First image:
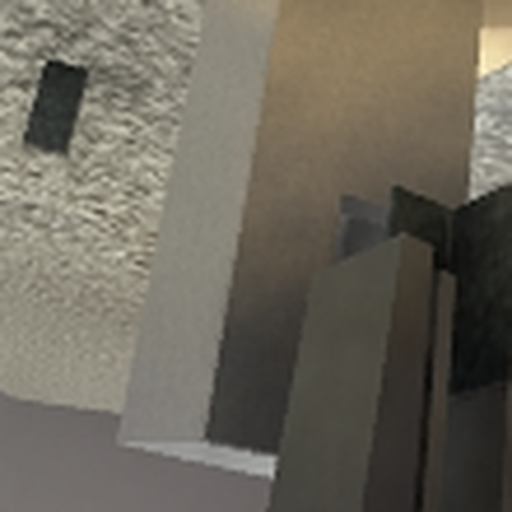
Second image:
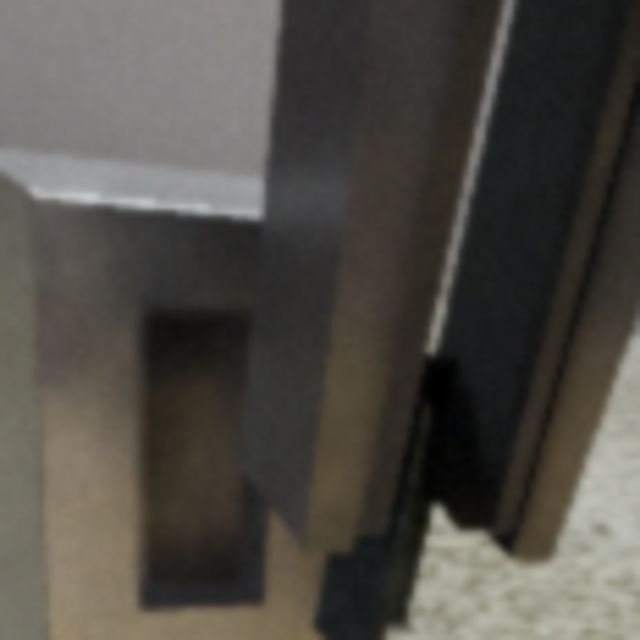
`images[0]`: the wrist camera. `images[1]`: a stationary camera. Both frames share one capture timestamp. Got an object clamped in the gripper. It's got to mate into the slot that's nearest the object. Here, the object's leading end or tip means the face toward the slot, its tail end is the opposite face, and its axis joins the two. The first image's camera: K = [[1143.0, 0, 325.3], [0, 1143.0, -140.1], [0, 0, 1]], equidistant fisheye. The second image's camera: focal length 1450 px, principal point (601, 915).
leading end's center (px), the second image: (383, 493)
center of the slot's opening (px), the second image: (206, 466)
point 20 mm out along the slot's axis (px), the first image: (469, 281)
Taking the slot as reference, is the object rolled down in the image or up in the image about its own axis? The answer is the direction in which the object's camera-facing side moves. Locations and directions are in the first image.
up
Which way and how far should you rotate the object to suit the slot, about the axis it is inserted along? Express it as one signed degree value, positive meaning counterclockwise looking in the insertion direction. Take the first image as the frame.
+4.4°
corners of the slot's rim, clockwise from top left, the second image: (139, 304), (277, 312), (264, 604), (139, 611)
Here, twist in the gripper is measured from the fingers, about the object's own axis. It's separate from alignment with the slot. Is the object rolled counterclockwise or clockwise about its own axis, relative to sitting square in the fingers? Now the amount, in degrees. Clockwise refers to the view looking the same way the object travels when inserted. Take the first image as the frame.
clockwise, 0.4 degrees
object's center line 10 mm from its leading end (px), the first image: (473, 273)
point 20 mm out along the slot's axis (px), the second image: (289, 537)
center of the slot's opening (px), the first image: (368, 305)
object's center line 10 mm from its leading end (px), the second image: (433, 544)
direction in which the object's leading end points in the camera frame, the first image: [-0.58, 0.51, 0.63]
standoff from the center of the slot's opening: 20.5 mm
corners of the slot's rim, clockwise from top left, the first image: (342, 192), (417, 218), (395, 418), (313, 399)
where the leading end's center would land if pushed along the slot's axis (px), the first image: (312, 319)
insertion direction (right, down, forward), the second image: [-0.54, -0.51, 0.67]
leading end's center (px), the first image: (413, 296)
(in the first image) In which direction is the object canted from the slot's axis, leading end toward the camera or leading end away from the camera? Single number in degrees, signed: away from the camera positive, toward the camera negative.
-3.4
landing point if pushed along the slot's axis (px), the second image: (291, 425)
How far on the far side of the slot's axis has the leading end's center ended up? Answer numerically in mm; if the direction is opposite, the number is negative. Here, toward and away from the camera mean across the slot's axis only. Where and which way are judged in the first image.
-9.1
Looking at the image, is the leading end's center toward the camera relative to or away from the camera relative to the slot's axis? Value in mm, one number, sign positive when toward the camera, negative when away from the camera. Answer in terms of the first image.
9.1
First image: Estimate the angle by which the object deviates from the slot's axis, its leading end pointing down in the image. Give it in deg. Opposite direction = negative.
5.5
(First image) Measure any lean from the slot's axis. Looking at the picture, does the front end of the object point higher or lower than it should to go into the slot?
lower
